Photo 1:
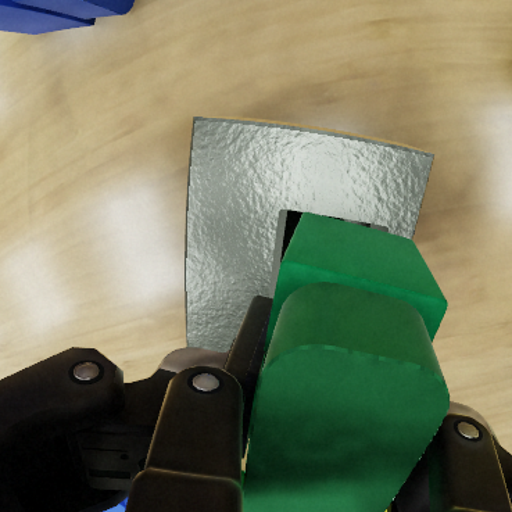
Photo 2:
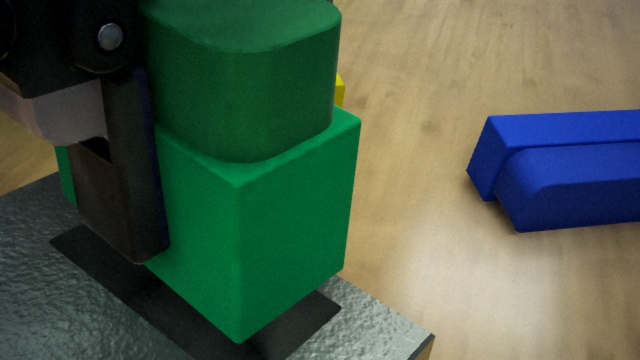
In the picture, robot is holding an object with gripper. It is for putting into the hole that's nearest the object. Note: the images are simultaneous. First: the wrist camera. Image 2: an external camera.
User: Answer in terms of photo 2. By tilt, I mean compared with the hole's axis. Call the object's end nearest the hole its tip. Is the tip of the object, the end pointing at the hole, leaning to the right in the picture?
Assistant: Yes

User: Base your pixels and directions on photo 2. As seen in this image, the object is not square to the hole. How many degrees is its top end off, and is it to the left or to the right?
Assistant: 2 degrees, to the left

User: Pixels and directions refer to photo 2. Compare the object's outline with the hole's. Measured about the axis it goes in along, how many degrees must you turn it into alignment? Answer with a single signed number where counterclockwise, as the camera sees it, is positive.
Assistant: +4 degrees

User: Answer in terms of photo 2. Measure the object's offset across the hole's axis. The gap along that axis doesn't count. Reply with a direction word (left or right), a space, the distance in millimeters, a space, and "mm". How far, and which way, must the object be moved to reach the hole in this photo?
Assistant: left 1.5 mm

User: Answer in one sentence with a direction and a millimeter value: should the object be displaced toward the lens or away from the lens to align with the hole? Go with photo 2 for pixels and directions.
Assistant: It should be displaced 4.4 mm toward the lens.
